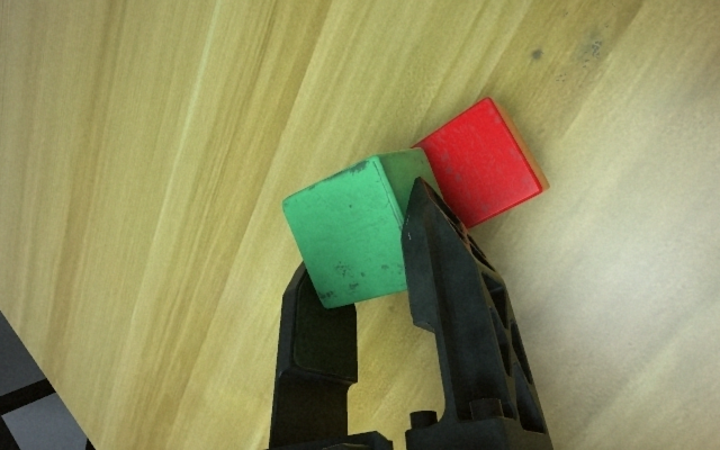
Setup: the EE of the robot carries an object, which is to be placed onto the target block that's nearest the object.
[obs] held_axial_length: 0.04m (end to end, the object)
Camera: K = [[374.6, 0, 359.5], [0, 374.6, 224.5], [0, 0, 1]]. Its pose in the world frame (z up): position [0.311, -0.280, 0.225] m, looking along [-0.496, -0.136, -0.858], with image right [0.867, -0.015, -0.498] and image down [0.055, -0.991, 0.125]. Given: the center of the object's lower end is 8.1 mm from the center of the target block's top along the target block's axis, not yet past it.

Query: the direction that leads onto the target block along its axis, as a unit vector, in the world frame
[0.00, 0.00, -1.00]
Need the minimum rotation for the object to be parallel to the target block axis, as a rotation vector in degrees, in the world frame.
[-6, -1, 0]
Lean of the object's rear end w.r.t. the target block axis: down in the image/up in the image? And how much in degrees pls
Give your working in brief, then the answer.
Leading end at (397, 213)
30 mm back along its center line: (362, 232)
If it were straight, that would be at (359, 222)
The difference has a component of 9.9 px down in the image
At about 3.03 px/mm, that's 9.9 / 3.03 = 3.3 mm
Its rear end leans asin(3.3 / 30) = 6° that way, so its leading end points up in the image
Answer: down, 6°
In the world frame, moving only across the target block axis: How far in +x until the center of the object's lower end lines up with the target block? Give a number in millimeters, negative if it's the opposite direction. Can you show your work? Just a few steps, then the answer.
Move down in the image ≈ -12.1 mm, along [0.16, -0.99, 0.00]
Move away from the camera ≈ -26.7 mm, along [-0.99, -0.16, 0.00]
x: -12.1 × 0.16 + -26.7 × -0.99 = 24.5 mm
Answer: 24.5
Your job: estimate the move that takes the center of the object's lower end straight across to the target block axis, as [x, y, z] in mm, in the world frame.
[24.5, 16.1, 0.0]
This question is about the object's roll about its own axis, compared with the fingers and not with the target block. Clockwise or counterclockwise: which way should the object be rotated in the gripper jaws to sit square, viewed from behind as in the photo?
Counterclockwise
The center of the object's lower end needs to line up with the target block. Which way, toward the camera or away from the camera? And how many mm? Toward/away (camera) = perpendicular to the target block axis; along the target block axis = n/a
toward, 26.7 mm
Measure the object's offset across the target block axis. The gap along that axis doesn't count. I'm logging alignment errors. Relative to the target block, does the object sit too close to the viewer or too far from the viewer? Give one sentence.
It sits too far from the viewer.
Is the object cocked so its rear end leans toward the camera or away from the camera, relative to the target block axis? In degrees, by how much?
0°
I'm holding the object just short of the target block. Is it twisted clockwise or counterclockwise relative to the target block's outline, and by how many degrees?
Clockwise, 9 degrees.
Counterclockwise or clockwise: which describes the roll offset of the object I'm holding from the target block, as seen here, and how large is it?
Clockwise, 9°.
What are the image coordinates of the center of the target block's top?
(465, 171)
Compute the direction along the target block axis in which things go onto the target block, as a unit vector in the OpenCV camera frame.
[0.50, -0.13, 0.86]
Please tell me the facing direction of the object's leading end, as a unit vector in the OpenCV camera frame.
[0.48, -0.23, 0.85]
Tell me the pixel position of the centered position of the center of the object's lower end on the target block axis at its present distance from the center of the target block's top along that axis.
(459, 171)
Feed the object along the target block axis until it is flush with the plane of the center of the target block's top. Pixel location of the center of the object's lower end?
(405, 211)
